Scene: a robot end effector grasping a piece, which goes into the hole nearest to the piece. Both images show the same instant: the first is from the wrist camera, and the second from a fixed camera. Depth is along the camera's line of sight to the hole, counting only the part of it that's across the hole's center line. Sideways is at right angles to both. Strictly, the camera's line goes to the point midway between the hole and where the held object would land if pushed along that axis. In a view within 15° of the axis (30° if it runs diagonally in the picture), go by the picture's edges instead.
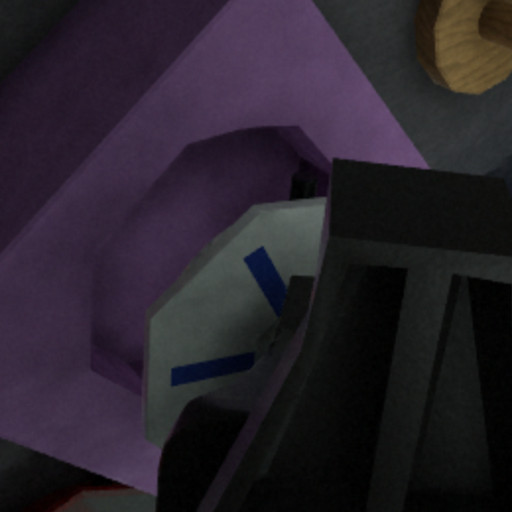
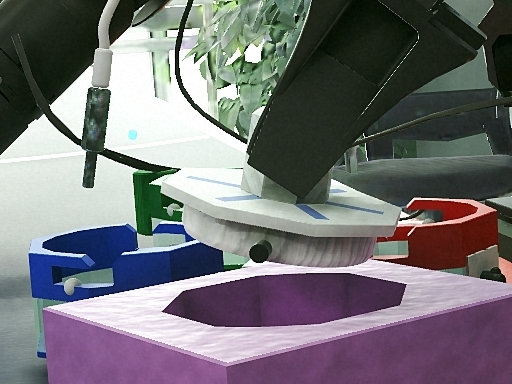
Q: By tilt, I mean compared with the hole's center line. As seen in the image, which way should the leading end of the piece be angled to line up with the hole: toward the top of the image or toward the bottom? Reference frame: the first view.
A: bottom

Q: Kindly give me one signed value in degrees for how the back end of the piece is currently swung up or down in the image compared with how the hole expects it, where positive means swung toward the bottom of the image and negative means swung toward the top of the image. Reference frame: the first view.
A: +9°

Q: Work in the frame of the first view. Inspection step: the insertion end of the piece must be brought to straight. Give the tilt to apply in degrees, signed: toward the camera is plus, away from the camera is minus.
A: 10°

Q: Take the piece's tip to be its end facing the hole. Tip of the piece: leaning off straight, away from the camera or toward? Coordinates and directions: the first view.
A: Away

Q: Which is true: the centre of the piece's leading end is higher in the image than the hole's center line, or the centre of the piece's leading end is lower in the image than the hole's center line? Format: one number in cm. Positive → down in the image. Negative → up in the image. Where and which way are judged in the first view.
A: 0.03

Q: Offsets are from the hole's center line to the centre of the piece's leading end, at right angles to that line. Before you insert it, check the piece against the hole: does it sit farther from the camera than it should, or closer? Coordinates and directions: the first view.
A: Farther

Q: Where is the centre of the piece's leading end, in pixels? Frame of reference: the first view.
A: (281, 312)

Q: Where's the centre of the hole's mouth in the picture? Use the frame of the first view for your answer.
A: (233, 271)

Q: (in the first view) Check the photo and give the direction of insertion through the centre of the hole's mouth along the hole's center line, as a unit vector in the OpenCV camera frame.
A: [-0.68, -0.39, 0.62]

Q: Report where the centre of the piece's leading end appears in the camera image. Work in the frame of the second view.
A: (276, 241)

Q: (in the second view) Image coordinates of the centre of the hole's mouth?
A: (286, 297)

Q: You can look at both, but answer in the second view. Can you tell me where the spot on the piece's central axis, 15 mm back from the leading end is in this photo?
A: (284, 197)

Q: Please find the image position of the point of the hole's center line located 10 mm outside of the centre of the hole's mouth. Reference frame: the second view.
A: (284, 268)

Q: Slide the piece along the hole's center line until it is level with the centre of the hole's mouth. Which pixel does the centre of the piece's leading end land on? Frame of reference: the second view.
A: (280, 296)

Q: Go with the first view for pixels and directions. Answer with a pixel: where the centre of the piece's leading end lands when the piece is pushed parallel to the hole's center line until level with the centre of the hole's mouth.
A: (240, 278)

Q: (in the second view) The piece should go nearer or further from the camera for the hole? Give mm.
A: Nearer, 3.3 mm.

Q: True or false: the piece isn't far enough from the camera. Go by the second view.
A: False
